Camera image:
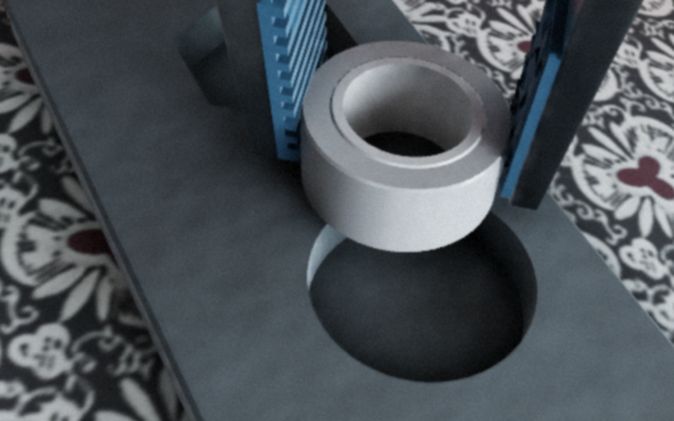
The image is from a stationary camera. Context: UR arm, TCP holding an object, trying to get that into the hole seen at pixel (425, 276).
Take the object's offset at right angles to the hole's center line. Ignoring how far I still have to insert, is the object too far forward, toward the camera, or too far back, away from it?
It's too far back.

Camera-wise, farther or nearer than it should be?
Farther

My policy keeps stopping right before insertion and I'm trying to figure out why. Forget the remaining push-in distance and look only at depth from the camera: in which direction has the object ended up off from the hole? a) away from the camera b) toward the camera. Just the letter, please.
a

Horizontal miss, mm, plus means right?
-9 mm

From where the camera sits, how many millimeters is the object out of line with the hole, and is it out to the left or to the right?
9 mm, to the left

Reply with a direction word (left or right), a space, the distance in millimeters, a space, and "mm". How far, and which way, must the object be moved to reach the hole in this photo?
right 9 mm
